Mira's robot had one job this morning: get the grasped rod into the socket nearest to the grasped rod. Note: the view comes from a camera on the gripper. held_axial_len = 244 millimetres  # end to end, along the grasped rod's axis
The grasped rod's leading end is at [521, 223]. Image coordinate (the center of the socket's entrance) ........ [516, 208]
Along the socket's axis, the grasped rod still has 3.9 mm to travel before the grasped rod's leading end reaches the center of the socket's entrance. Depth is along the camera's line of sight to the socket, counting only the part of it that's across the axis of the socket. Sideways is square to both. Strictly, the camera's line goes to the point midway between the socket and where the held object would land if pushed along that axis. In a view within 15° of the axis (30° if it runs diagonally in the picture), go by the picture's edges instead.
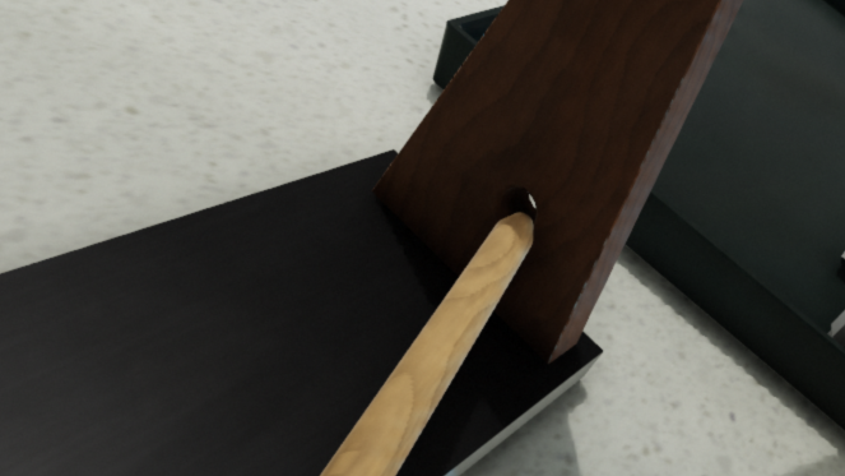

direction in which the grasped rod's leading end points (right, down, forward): [0.19, -0.40, 0.89]
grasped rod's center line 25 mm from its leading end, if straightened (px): [442, 262]
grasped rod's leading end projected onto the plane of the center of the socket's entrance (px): [531, 218]
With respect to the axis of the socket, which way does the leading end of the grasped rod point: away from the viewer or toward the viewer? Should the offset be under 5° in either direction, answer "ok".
away
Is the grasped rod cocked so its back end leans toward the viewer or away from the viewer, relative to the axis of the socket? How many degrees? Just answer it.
toward, 14°
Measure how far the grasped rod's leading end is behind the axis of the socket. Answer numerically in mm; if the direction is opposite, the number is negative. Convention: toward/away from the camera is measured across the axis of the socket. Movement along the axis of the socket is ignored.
-2.3
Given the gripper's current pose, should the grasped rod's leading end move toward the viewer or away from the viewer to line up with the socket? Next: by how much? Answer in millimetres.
away, 2.3 mm
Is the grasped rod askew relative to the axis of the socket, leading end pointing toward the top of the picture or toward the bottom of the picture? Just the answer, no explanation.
up
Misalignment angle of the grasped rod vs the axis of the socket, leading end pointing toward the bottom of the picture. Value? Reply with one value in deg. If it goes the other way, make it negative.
-14
